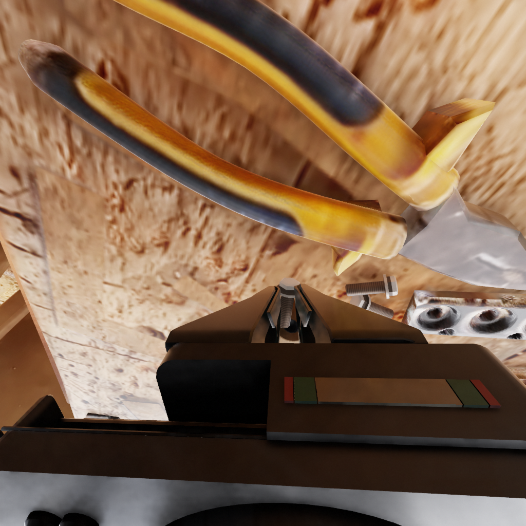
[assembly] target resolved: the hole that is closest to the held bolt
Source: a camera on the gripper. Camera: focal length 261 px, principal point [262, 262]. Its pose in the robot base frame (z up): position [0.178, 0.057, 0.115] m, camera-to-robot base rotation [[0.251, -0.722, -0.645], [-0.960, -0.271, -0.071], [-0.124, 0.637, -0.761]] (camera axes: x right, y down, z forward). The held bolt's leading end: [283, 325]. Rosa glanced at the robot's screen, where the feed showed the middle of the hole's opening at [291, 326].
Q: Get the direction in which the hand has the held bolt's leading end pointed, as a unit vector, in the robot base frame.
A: [-0.93, -0.18, 0.32]
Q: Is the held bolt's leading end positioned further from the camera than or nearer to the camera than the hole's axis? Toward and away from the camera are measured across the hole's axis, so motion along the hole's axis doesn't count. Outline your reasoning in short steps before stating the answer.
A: Leading end at [283, 325], hole at [291, 326]
Gap along the axis ≈ 2.9 mm
Pushed straight in, it lands at [282, 328]
Its miss has a component of 4.8 px nearer to the camera
Scale that way ≈ 1.48 px/mm
Offset = 4.8 / 1.48 = 3.2 mm
Answer: Nearer
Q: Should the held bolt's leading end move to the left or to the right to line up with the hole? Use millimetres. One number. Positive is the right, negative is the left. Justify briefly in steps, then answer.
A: Leading end at [283, 325], hole at [291, 326]
Gap along the axis ≈ 2.9 mm
Pushed straight in, it lands at [282, 328]
Its miss has a component of 8.0 px to the left
Scale that way ≈ 1.84 px/mm
Offset = 8.0 / 1.84 = 4.3 mm
Answer: 4.3
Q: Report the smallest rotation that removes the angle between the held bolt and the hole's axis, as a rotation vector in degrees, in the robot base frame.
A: [3, -19, -2]
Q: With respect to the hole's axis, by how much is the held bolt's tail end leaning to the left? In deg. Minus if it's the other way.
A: 5
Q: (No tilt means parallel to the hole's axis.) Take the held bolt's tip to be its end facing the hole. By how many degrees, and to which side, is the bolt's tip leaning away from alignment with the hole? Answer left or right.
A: 5 degrees, right
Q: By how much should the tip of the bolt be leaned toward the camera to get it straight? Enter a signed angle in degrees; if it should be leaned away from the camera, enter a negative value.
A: -18°
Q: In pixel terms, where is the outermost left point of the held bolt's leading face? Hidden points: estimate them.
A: [276, 323]
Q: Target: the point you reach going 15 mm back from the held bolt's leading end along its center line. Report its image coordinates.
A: [287, 300]
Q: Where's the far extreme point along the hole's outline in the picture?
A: [292, 320]
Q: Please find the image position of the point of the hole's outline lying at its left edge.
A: [283, 323]
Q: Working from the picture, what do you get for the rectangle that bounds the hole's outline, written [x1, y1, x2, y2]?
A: [283, 319, 298, 332]
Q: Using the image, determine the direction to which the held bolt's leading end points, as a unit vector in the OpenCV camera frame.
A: [-0.10, 0.92, 0.37]
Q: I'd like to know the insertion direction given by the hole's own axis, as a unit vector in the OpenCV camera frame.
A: [-0.10, 0.75, 0.65]
